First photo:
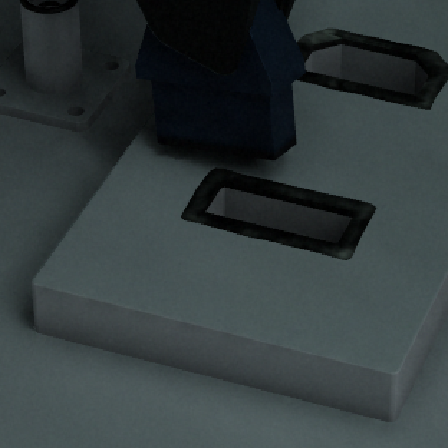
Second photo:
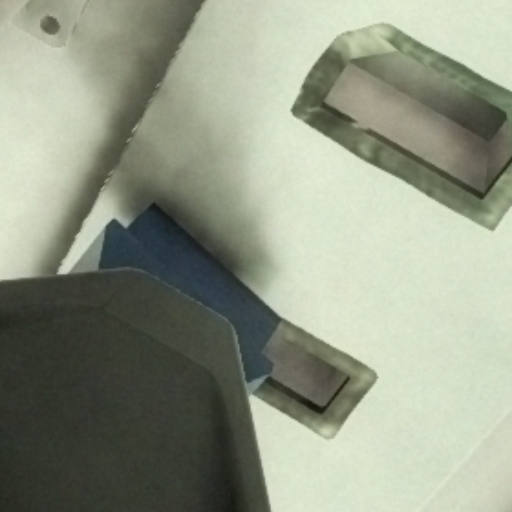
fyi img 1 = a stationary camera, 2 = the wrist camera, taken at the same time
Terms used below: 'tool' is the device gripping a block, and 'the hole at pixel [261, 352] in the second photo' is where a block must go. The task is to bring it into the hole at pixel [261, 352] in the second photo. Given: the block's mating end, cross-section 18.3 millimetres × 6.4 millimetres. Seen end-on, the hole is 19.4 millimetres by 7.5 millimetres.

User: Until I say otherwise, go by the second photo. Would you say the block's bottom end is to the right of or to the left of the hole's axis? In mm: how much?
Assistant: 9.1 mm left
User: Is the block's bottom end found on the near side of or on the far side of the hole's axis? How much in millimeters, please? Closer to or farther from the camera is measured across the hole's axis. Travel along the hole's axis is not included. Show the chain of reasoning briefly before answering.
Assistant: The second photo: leading end at [200, 279], hole at [261, 352]
The first photo: leading end at [226, 143], hole at [278, 211]
Let g be the gap along the axis, d the offset away from the second photo's camera, and s the offset to the right in the second photo
s ≈ -9.1 mm
In the second photo it looks -4.6 mm out along the axis: 0.7 g + 0.71 d + 0.03 s = -4.6
In the first photo it looks 9.3 mm out along the axis: 0.78 g - 0.61 d - 0.12 s = 9.3
Solving: g = 3.3 mm, d = -9.3 mm
Final answer: 9.3 mm to the near side
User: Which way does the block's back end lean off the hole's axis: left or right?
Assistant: Left
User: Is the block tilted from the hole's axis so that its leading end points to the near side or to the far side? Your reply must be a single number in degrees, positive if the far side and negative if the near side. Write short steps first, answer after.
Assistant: Leading end at [200, 279]
10 mm back along its center line: [166, 321]
If it were straight, that would be at [171, 344]
The difference has a component of 16.9 px to the near side
At about 7.45 px/mm, that's 16.9 / 7.45 = 2.3 mm
Its back end leans asin(2.3 / 10) = 13° that way, so its leading end points to the far side
Final answer: 13
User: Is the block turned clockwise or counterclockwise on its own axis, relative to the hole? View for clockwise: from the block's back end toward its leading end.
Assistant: Clockwise
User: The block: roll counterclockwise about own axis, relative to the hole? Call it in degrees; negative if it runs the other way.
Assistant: -7
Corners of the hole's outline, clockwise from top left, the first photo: [221, 179], [356, 211], [337, 244], [200, 211]
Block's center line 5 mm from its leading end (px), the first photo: [223, 109]
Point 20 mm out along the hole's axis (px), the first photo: [280, 90]
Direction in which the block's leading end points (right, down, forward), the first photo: [0.02, 0.91, 0.42]
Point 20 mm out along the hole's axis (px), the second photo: [212, 497]
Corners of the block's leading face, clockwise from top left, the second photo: [153, 201], [282, 318], [247, 358], [121, 242]
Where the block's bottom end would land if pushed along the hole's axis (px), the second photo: [208, 260]
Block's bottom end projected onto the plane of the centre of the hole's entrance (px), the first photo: [227, 162]
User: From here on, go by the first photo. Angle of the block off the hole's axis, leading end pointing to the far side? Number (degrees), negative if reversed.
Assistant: -14
